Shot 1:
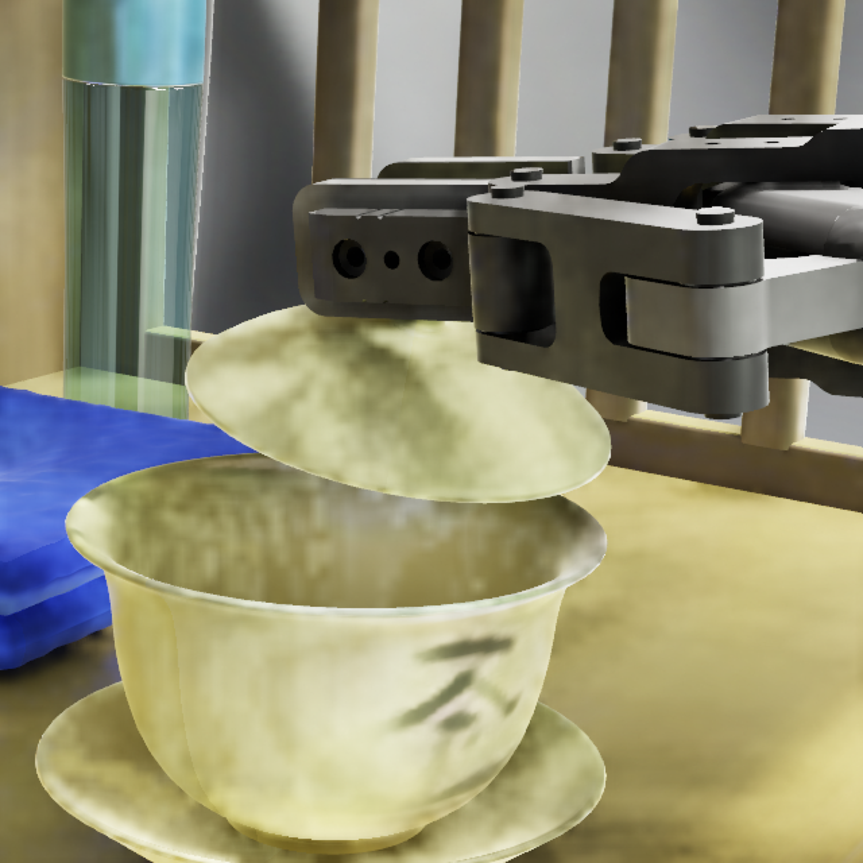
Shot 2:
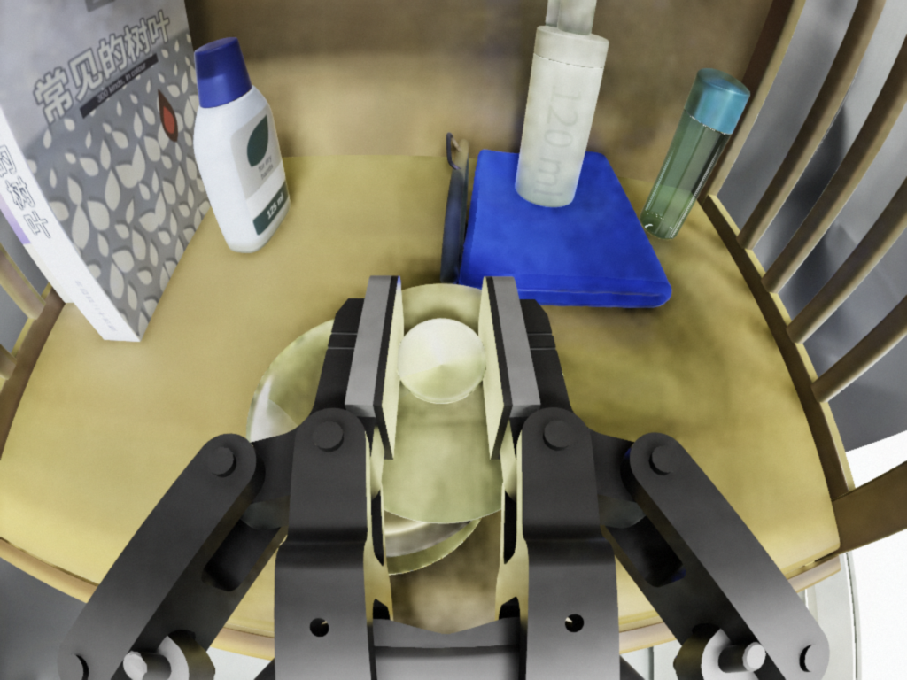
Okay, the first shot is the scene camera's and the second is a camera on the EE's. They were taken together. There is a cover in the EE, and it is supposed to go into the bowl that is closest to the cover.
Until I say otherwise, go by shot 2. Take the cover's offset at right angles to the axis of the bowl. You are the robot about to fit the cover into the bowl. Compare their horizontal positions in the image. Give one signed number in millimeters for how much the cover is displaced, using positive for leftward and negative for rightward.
-21.6 mm
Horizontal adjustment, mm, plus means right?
-21.6 mm
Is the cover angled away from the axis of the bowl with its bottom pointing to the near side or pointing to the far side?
far side
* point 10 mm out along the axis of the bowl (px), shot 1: x=338, y=467
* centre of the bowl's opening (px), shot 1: x=336, y=525
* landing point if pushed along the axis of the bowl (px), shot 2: x=439, y=416
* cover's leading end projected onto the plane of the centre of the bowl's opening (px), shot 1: x=394, y=496
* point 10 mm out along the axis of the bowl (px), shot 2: x=370, y=405
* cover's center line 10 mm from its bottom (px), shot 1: x=409, y=355
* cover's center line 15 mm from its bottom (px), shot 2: x=441, y=378
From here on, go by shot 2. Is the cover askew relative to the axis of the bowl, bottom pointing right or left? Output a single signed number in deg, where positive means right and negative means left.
4
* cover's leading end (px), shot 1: x=399, y=408
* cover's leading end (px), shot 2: x=442, y=394
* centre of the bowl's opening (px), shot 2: x=373, y=418
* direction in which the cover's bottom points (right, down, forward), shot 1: [-0.19, 0.91, 0.38]
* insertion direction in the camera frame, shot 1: [-0.05, 0.97, 0.24]
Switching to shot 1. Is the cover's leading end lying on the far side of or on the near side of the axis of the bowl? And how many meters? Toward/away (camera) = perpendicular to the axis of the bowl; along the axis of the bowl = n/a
0.0192 m to the far side
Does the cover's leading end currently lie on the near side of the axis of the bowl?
no
